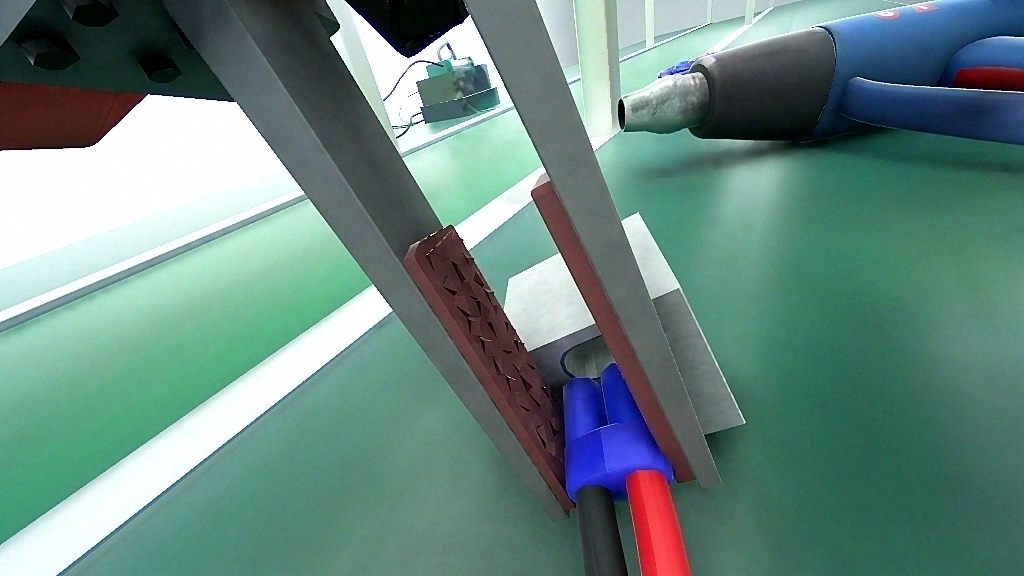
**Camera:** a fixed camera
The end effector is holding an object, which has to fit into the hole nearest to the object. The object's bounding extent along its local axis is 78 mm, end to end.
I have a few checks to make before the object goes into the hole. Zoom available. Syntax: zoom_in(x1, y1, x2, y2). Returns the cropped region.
zoom_in(400, 206, 770, 576)
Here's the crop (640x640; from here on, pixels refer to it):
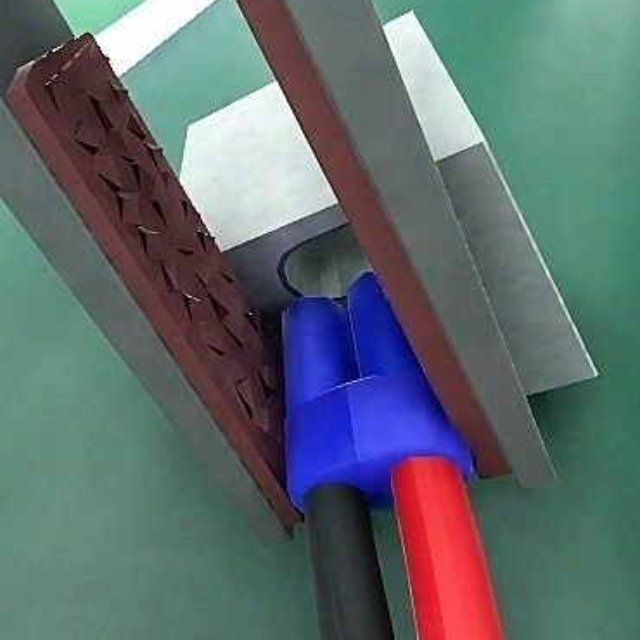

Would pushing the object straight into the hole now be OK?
No. Tilt the object's back end 3° away from the camera, pivoting on its leading end. Shift the object 3 mm right and 7 mm toward the camera. Then guide it straight in.

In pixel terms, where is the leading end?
[346, 304]

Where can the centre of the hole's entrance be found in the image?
[359, 257]

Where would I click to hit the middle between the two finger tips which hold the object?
[382, 429]

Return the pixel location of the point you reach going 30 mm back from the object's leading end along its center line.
[389, 551]

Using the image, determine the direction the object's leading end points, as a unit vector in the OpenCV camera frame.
[0.08, -0.50, 0.86]

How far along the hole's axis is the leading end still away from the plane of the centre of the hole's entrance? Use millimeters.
1 mm

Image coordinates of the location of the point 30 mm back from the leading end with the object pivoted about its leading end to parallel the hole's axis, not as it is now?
[388, 560]

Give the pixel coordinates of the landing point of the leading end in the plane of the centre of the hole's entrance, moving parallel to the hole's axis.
[345, 297]

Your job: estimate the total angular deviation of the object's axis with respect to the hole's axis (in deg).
3°
